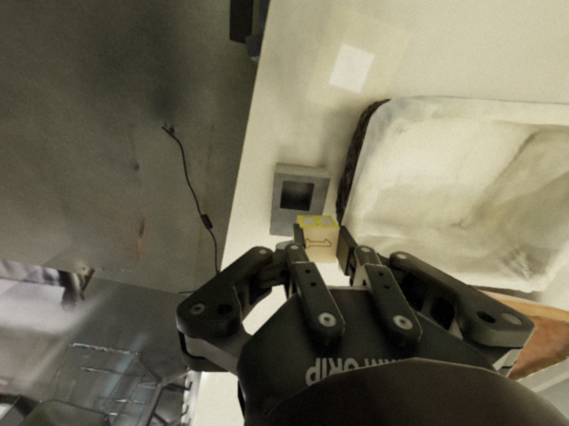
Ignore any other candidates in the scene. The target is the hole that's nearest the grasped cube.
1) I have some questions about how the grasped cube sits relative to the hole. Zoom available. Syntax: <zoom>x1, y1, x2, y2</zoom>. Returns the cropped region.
<zoom>250, 170, 360, 280</zoom>
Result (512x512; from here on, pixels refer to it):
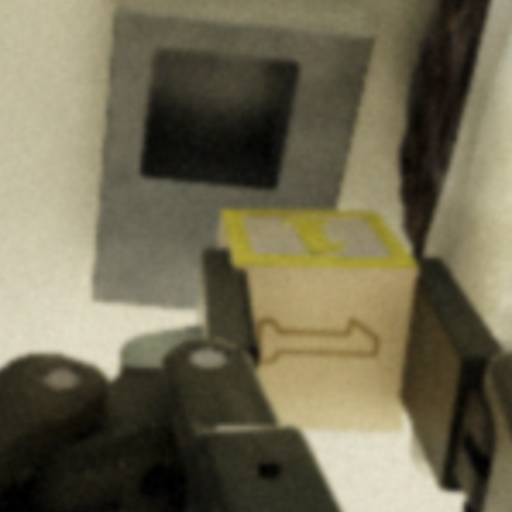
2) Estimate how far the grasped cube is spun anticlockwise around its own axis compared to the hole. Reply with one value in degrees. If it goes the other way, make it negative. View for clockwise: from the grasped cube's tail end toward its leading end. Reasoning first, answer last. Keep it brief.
Across its leading end, its midline runs from (216, 282) to (372, 285)
Matched to the hole, that would run from (217, 276) to (371, 291)
So it's rolled about 5° anticlockwise
=> 5
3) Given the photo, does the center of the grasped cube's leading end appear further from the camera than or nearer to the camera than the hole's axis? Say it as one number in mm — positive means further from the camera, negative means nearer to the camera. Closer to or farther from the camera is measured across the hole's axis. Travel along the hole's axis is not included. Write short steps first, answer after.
Leading end at (294, 283), hole at (217, 121)
Gap along the axis ≈ 37.2 mm
Pushed straight in, it lands at (280, 187)
Its miss has a component of 71.9 px further from the camera
Scale that way ≈ 3.98 px/mm
Offset = 71.9 / 3.98 = 18.1 mm
=> 18.1
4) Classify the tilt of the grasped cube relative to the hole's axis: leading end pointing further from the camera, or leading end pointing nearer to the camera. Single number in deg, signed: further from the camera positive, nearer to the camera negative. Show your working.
If it were straight, the grasped cube would be seen about 36° from end-on
It's seen about 23° from end-on
Its tail end leans 36 - 23 = 13° nearer to the camera, so its leading end points further from the camera
=> 13
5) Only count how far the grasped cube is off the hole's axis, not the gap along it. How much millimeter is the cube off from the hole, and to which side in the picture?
12.2 mm to the right
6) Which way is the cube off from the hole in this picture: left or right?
right
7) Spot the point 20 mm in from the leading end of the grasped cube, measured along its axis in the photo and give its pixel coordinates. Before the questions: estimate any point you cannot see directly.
(309, 326)
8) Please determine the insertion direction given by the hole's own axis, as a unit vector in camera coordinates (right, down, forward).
[0.03, -0.51, 0.86]
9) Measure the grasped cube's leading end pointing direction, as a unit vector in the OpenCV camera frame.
[0.00, -0.29, 0.96]
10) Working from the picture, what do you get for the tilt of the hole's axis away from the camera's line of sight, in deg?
26
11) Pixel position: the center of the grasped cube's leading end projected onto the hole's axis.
(222, 211)
